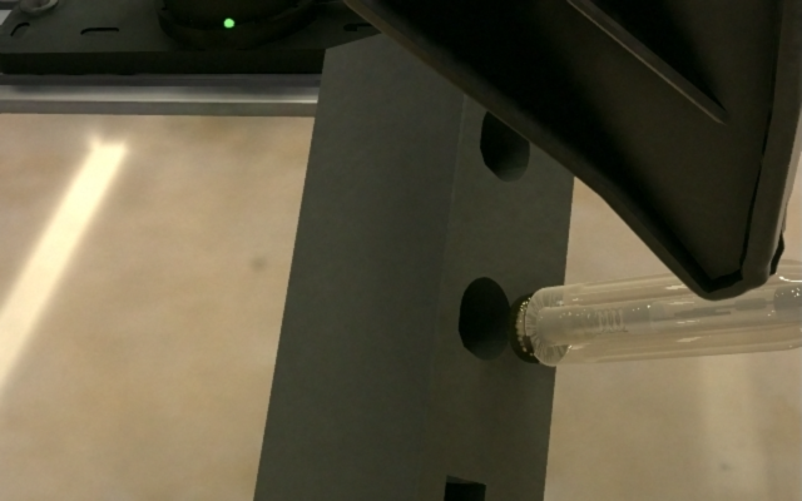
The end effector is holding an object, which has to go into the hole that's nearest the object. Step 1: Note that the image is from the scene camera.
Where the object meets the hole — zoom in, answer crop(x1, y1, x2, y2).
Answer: crop(340, 121, 720, 501)
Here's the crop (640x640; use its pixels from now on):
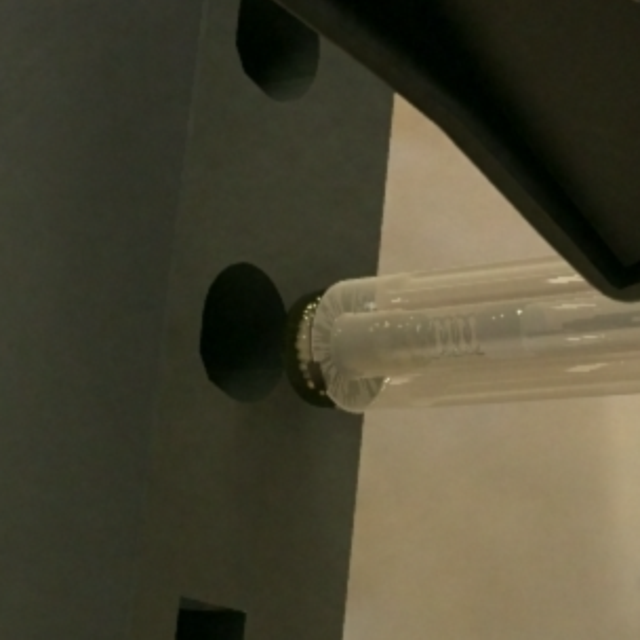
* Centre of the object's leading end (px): (307, 350)
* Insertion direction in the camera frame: [-0.74, 0.09, 0.67]

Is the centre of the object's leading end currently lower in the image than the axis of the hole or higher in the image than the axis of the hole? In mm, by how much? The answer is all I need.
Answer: Lower, 2.2 mm

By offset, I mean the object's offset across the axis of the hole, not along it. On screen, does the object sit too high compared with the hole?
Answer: No
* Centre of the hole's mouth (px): (244, 334)
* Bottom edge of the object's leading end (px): (313, 408)

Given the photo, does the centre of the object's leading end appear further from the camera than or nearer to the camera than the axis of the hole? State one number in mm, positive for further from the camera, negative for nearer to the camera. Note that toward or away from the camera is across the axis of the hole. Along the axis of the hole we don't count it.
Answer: +3.9

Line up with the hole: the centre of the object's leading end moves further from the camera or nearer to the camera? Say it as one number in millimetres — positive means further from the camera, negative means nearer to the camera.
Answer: -3.9

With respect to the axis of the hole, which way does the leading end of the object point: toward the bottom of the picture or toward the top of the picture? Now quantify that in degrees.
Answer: Down, 2°

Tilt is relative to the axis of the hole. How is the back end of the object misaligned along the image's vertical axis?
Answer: Tilted up
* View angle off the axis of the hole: 52°
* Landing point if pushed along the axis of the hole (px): (267, 353)

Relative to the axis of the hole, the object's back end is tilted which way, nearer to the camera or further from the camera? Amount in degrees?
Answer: Nearer, 1°
